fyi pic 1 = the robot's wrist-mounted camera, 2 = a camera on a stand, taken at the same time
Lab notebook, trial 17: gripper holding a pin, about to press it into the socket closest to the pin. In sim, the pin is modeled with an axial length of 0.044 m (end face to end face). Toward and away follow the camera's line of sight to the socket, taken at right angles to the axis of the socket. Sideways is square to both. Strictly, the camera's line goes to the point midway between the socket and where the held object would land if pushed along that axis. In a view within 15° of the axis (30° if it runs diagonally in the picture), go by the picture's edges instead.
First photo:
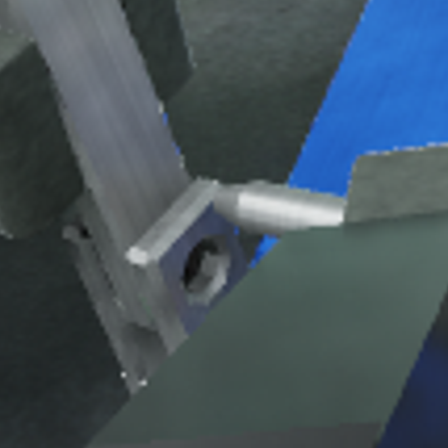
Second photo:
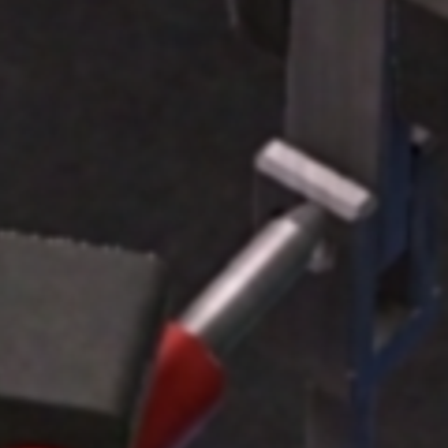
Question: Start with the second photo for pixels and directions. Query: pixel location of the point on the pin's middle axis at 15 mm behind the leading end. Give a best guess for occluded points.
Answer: (221,315)
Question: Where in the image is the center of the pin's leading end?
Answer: (318,213)
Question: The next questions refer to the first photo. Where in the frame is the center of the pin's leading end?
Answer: (219,199)
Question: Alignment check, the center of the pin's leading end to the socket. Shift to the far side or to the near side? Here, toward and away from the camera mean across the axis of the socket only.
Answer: far side
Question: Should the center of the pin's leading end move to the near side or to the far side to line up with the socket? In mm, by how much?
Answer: 4 mm to the far side
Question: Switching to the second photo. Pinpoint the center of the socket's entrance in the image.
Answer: (303,238)
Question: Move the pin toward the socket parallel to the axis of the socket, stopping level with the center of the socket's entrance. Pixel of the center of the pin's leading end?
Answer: (332,199)
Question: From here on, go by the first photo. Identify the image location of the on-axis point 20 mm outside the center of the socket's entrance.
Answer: (365,323)
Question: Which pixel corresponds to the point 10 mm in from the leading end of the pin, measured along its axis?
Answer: (300,215)
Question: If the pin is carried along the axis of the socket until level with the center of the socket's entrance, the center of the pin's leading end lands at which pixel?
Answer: (205,195)
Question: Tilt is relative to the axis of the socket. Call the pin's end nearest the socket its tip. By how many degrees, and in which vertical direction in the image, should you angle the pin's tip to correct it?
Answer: 4.1° up
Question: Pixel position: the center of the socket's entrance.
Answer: (206,268)
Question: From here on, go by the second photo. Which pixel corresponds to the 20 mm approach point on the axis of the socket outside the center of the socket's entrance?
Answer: (163,375)
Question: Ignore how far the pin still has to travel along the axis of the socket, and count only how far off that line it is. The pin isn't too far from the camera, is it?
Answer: No, it isn't.
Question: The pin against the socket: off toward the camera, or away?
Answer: toward the camera
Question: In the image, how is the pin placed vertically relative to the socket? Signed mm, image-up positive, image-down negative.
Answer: +1 mm
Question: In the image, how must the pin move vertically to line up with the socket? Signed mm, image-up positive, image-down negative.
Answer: -1 mm
